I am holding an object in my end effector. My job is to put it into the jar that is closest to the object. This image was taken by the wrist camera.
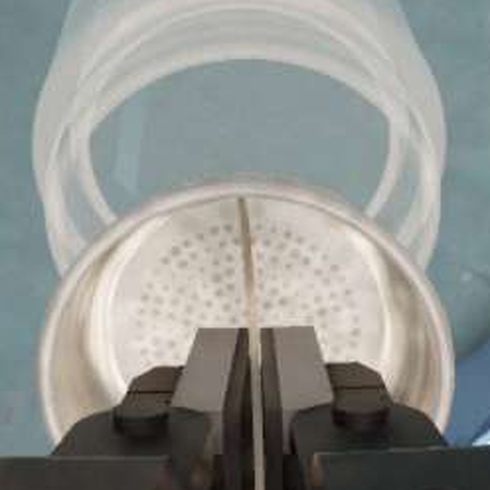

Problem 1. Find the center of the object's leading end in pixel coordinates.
(247, 326)

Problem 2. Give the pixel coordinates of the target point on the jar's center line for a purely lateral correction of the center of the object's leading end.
(248, 288)

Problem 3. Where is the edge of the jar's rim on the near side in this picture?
(236, 60)

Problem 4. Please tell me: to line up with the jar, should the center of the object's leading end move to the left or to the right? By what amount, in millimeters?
0.4 mm right

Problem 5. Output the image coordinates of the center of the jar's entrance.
(245, 225)

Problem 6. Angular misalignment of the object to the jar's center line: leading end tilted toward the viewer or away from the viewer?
away

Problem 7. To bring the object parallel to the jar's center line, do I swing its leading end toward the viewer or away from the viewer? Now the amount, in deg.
13° toward

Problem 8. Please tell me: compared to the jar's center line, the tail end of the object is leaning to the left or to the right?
left

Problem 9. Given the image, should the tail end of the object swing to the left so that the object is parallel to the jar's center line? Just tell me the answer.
no

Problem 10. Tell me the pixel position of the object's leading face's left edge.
(91, 333)

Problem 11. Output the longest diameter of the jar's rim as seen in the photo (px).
362

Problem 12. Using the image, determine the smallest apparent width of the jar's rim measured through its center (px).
305

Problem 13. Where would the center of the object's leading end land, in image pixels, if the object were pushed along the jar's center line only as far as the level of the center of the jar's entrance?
(244, 261)

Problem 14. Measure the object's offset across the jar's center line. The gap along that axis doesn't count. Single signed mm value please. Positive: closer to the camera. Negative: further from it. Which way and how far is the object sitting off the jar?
-6.4

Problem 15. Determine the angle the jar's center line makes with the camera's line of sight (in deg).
33

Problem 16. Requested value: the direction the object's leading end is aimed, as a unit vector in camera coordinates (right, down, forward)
[0.00, -0.22, 0.98]
